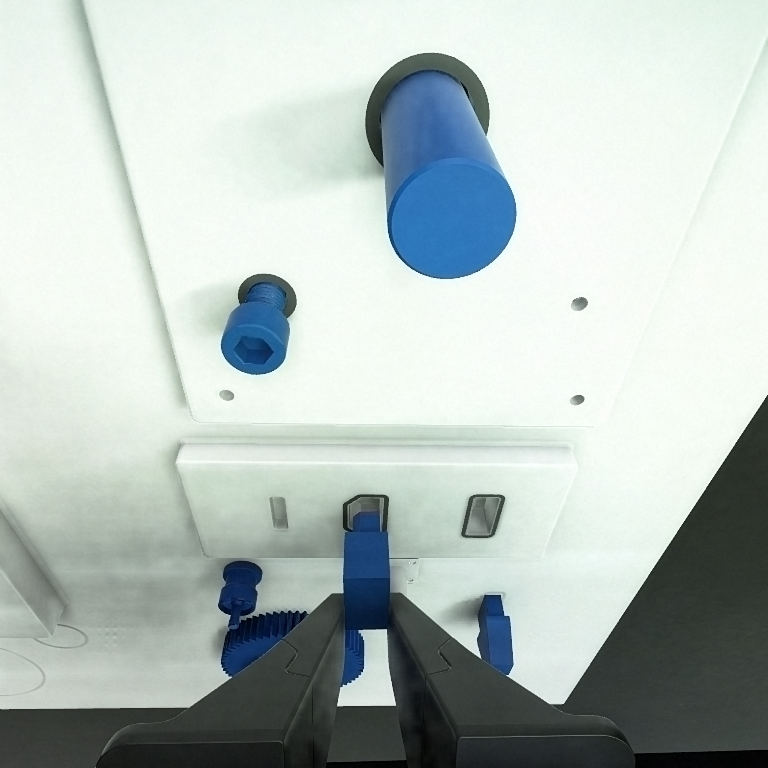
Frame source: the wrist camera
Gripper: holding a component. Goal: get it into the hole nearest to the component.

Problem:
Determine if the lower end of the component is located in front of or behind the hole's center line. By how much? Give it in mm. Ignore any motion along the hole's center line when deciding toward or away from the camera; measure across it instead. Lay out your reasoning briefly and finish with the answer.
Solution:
Leading end at (366, 531), hole at (366, 517)
Gap along the axis ≈ 6.4 mm
Pushed straight in, it lands at (366, 513)
Its miss has a component of 3.3 px toward the viewer
Scale that way ≈ 1.9 px/mm
Offset = 3.3 / 1.9 = 1.7 mm
Answer: in front, 1.7 mm
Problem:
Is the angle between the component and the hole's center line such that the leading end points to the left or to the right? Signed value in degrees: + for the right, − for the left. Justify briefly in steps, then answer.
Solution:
Leading end at (366, 531)
20 mm back along its center line: (366, 585)
If it were straight, that would be at (366, 593)
The difference has a component of 0.4 px to the right
At about 3.62 px/mm, that's 0.4 / 3.62 = 0.1 mm
Its rear end leans asin(0.1 / 20) = 0° that way
Answer: 0
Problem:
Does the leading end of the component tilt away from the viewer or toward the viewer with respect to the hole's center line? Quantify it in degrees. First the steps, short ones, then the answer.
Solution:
If it were straight, the component would be seen about 56° from end-on
It's seen about 46° from end-on
Its rear end leans 56 - 46 = 10° toward the viewer, so its leading end points away from the viewer
Answer: away, 10°
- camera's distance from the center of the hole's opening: 18.3 cm
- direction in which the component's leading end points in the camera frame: [-0.03, -0.52, 0.85]
